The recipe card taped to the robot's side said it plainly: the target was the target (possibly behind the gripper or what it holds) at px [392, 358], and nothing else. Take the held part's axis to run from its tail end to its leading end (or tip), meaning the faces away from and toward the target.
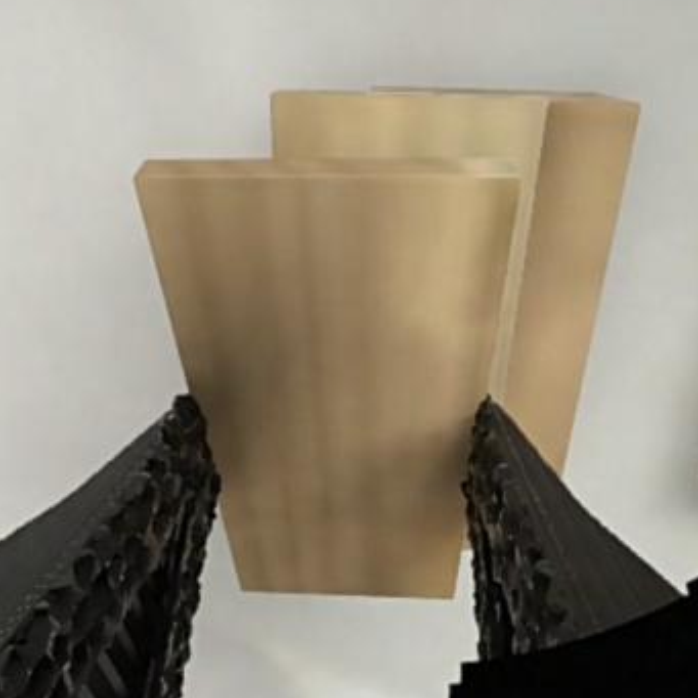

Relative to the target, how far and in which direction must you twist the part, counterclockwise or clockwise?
Twist it 2° clockwise.

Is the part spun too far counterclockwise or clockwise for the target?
Counterclockwise

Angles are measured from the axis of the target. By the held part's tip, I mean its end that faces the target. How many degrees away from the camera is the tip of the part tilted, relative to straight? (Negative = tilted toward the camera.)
-15°

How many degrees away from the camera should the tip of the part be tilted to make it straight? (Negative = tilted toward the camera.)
15°

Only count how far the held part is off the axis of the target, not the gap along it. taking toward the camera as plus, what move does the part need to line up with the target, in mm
+3.5 mm

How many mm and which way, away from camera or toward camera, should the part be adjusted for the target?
3.5 mm toward the camera.

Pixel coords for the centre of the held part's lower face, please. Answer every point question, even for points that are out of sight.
(340, 423)

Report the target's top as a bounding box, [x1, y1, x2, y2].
[268, 90, 551, 553]

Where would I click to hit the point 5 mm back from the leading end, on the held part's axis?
(338, 445)

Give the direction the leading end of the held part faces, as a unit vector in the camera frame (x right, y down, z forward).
[0.06, -0.66, 0.75]

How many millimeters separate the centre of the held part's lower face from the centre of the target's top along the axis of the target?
20.0 mm

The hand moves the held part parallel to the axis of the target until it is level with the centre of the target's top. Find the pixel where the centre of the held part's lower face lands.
(346, 372)

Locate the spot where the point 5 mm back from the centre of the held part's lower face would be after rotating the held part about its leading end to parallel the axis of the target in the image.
(338, 439)

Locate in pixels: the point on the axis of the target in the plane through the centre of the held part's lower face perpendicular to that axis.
(393, 409)
